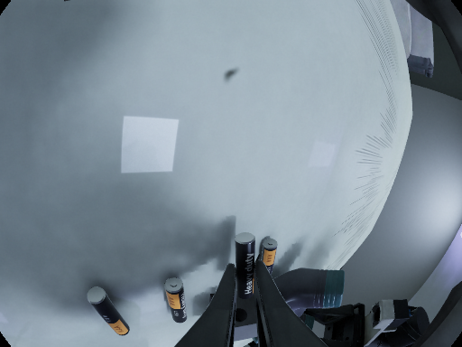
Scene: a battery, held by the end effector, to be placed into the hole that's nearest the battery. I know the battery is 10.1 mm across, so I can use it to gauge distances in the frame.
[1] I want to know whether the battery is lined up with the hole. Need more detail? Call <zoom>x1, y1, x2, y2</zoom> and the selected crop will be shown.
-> <zoom>200, 237, 310, 347</zoom>
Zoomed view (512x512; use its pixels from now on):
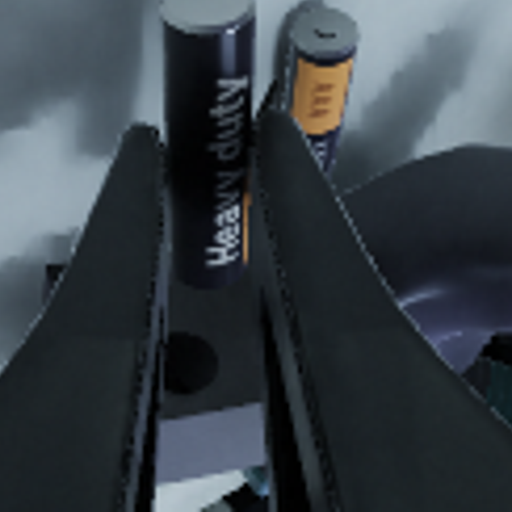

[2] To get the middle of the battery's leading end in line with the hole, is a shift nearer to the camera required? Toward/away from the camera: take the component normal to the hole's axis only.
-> Yes

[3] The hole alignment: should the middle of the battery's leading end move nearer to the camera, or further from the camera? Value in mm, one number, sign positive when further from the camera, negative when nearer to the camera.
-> -5.1
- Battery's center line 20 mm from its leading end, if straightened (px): (237, 181)

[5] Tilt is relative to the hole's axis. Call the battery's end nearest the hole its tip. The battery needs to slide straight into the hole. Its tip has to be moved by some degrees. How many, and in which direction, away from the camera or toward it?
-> 4 degrees, away from the camera.

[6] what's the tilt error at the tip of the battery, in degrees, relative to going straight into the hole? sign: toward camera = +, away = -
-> +4°
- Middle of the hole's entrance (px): (181, 362)
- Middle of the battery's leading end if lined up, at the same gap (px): (205, 300)
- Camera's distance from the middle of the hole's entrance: 14.0 cm
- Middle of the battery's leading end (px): (207, 268)
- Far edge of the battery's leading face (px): (217, 242)
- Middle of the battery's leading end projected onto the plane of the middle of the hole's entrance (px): (184, 333)
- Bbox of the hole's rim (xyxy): [144, 332, 218, 394]

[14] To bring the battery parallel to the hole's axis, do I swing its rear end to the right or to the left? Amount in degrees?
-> 11° right

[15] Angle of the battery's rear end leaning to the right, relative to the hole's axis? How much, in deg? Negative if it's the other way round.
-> -11
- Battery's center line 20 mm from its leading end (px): (208, 165)
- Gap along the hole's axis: 19.4 mm
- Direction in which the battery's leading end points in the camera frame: [0.04, 0.97, 0.26]
